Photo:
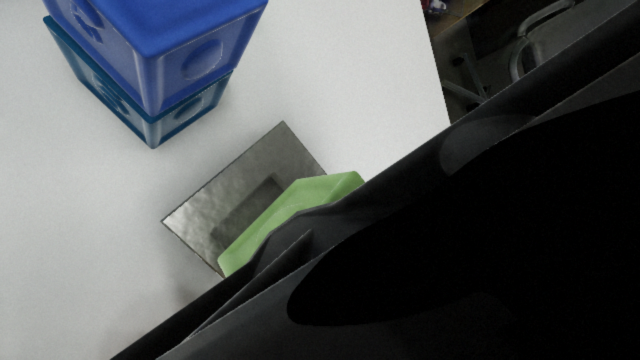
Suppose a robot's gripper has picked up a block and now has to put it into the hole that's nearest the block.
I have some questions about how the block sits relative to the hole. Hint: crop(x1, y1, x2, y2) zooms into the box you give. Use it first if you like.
crop(160, 120, 400, 360)
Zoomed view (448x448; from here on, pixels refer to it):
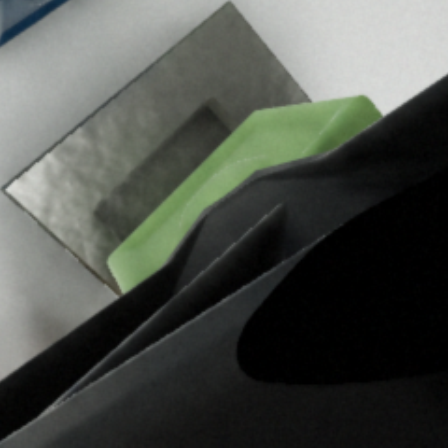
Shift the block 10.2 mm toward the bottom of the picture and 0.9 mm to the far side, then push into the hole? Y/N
No. That move goes the wrong way. Swing the block's rear end 6.2° toward the top of the picture and 3.0° to the far side, pivoting on its leading end. Move the block 10.2 mm toward the top of the picture and 0.9 mm to the far side. Then slide it straight in.
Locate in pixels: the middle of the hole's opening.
(211, 205)
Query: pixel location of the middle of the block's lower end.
(253, 245)
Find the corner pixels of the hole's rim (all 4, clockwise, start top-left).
(89, 211), (213, 94), (307, 201), (209, 325)
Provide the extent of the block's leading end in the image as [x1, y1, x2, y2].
[103, 106, 367, 389]
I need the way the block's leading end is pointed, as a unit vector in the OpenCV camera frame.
[-0.46, 0.05, 0.88]
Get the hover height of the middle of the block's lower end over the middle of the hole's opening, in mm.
37.4 mm
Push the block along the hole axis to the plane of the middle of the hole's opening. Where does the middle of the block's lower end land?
(204, 235)
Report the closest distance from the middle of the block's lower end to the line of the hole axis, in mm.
10.3 mm
